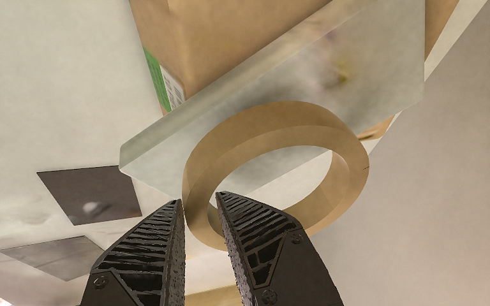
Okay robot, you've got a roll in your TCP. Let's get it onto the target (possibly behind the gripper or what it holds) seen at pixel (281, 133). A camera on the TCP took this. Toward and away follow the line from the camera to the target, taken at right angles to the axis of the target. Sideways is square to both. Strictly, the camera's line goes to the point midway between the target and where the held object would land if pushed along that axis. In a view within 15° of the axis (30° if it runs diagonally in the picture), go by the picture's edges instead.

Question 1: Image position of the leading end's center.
(269, 175)
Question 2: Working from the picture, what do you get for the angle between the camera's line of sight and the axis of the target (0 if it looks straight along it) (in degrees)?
50 degrees
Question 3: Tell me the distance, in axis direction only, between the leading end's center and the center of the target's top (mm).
25.6 mm
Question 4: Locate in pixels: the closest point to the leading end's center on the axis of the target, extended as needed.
(296, 164)
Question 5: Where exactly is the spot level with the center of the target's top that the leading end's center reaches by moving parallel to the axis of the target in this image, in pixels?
(256, 143)
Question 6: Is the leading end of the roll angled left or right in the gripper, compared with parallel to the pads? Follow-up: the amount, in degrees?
0 degrees
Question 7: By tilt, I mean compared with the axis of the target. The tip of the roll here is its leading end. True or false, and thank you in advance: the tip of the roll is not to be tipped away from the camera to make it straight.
True
